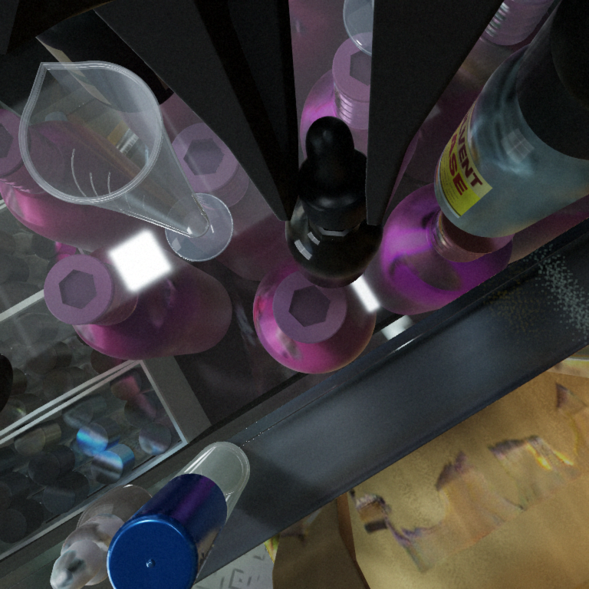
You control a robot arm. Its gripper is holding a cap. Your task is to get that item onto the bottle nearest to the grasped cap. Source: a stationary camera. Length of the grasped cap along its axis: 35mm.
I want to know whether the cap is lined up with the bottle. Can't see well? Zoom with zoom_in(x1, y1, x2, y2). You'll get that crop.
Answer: zoom_in(230, 70, 430, 270)
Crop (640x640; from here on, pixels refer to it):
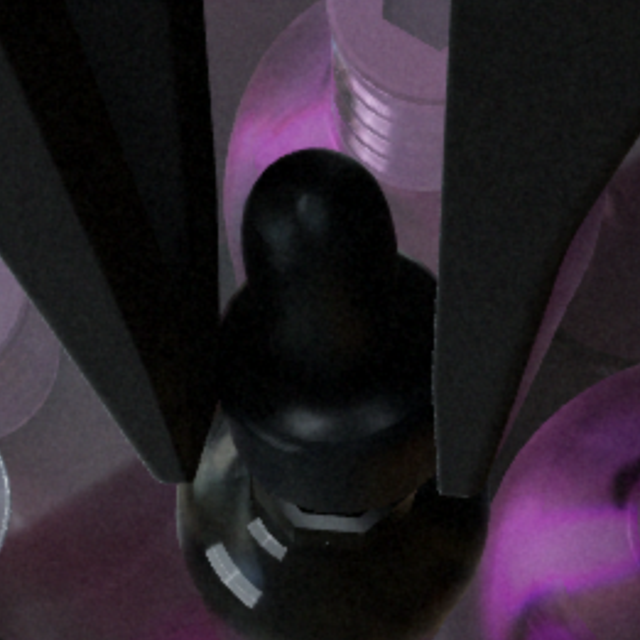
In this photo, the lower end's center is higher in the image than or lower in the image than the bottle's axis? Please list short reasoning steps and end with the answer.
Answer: Lower end at [346, 409], bottle at [337, 449]
Gap along the axis ≈ 6.3 mm
Pushed straight on, it lands at [344, 427]
Its miss has a component of 22.0 px toward the top of the picture
Scale that way ≈ 10.13 px/mm
Offset = 22.0 / 10.13 = 2.2 mm
Final answer: higher
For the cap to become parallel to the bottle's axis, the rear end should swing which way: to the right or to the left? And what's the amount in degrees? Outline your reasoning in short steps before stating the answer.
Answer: Lower end at [346, 409]
30 mm back along its center line: [315, 225]
If it were straight, that would be at [357, 301]
The difference has a component of 41.6 px to the left
At about 13.32 px/mm, that's 41.6 / 13.32 = 3.1 mm
Its rear end leans asin(3.1 / 30) = 6° that way, so its lower end points to the right
Final answer: right, 6°
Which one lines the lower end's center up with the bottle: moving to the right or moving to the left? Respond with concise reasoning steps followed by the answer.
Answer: Lower end at [346, 409], bottle at [337, 449]
Gap along the axis ≈ 6.3 mm
Pushed straight on, it lands at [344, 427]
Its miss has a component of 7.2 px to the right
Scale that way ≈ 10.35 px/mm
Offset = 7.2 / 10.35 = 0.7 mm
Final answer: left
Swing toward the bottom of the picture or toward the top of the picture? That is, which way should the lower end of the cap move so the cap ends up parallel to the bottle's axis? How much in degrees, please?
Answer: up, 12°
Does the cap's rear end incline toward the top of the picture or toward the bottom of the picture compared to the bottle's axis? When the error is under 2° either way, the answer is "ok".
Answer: up
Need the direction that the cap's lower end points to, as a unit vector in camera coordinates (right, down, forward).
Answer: [0.16, 0.28, 0.95]
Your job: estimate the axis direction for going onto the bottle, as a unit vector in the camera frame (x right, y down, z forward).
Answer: [0.06, 0.08, 0.99]
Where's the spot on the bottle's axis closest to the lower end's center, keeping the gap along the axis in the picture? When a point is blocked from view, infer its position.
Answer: [339, 432]
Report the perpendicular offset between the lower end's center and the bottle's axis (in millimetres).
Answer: 2.3 mm
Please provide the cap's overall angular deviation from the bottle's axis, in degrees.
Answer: 13°
